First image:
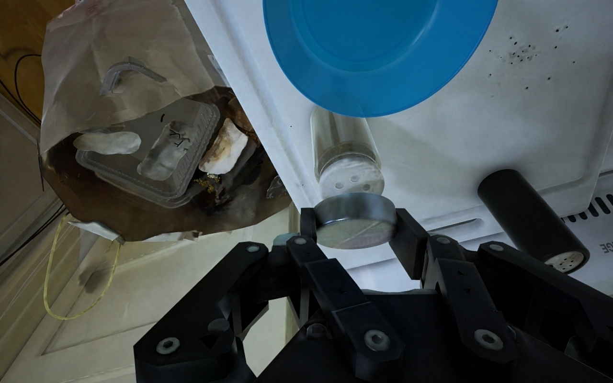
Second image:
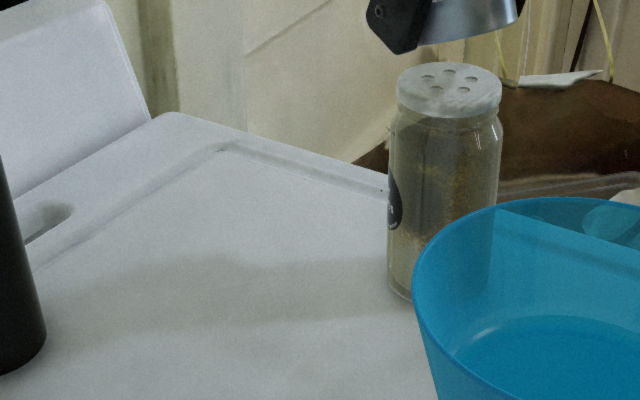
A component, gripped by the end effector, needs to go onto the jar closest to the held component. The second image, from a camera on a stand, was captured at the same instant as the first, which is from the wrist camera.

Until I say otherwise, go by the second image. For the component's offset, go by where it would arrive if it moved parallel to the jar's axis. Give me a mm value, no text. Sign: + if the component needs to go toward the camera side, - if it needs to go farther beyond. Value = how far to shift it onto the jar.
1.9

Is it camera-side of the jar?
No.

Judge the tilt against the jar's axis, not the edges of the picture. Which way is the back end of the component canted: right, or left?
It's canted left.

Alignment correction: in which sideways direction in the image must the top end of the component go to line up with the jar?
Right

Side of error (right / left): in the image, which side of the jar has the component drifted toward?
Right

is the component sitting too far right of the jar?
yes

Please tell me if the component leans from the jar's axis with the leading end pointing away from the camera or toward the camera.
Toward

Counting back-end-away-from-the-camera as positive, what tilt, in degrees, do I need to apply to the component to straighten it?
-15.3 degrees
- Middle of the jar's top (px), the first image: [351, 189]
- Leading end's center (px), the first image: [352, 211]
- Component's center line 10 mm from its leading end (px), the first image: [354, 228]
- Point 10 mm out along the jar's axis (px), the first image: [354, 201]
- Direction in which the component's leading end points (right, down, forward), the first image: [-0.01, -0.87, 0.49]
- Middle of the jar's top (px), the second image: [449, 81]
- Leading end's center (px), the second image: [455, 33]
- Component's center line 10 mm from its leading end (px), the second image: [450, 5]
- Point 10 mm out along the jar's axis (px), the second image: [451, 56]
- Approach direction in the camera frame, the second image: [0.01, 0.85, 0.53]
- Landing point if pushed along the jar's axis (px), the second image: [452, 79]
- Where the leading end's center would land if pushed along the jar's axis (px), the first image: [348, 190]
